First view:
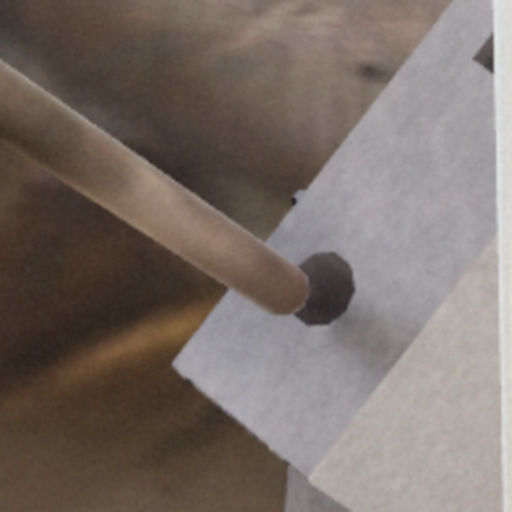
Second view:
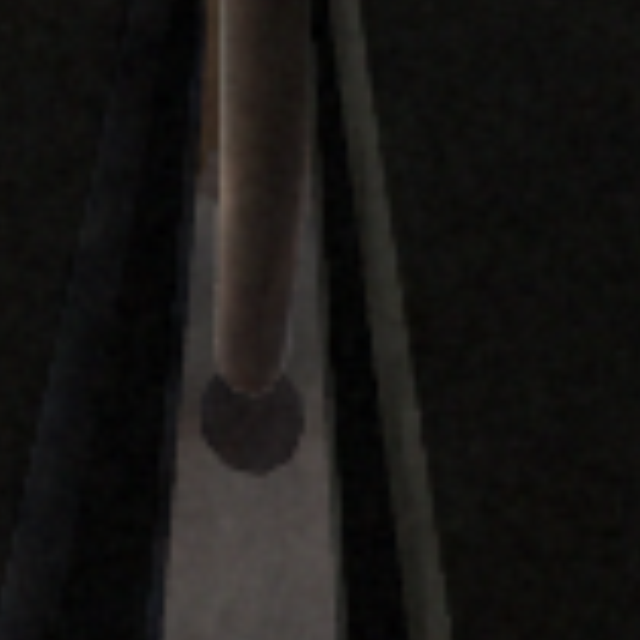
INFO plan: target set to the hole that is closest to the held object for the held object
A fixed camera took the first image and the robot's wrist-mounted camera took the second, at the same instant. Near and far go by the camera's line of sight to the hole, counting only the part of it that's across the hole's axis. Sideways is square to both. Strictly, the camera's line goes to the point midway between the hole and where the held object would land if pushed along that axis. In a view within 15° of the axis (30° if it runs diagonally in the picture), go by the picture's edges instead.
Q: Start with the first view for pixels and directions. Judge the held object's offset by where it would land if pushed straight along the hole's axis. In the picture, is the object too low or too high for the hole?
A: It's too low in the picture.

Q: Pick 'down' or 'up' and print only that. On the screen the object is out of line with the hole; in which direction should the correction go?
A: up
